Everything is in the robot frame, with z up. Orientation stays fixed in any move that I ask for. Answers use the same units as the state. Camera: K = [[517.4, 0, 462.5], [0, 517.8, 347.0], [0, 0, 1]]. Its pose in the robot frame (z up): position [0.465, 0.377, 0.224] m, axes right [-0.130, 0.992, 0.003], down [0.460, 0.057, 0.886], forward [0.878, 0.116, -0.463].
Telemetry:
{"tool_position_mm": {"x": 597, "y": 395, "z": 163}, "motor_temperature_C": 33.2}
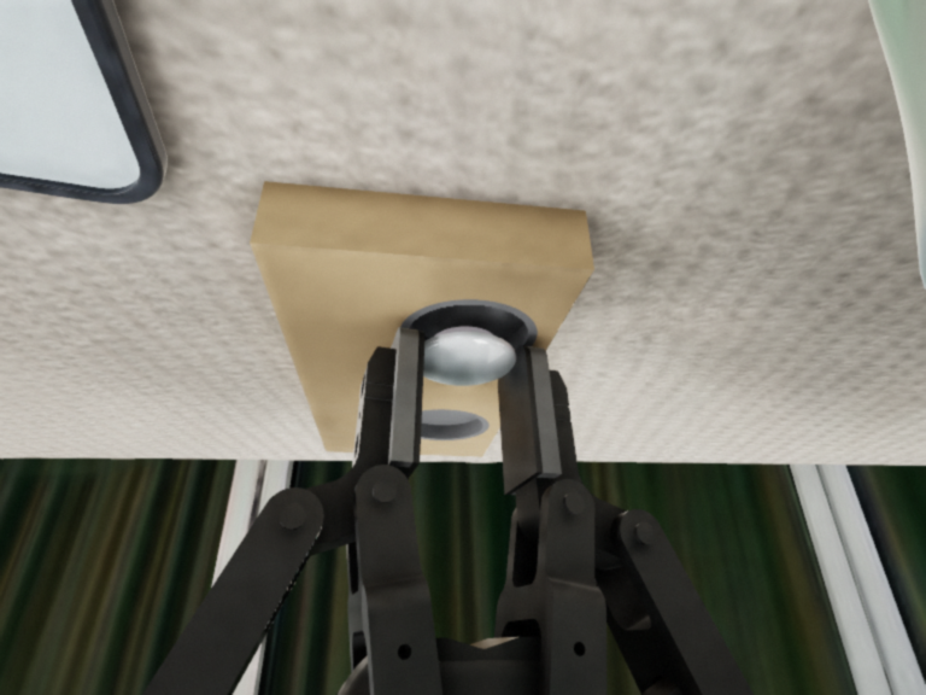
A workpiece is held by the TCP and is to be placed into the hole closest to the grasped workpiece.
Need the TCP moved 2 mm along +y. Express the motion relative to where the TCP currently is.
{"x": 0, "y": 2, "z": 0}
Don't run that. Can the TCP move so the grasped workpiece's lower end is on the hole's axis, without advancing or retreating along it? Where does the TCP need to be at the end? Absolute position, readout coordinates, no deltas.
{"x": 594, "y": 396, "z": 163}
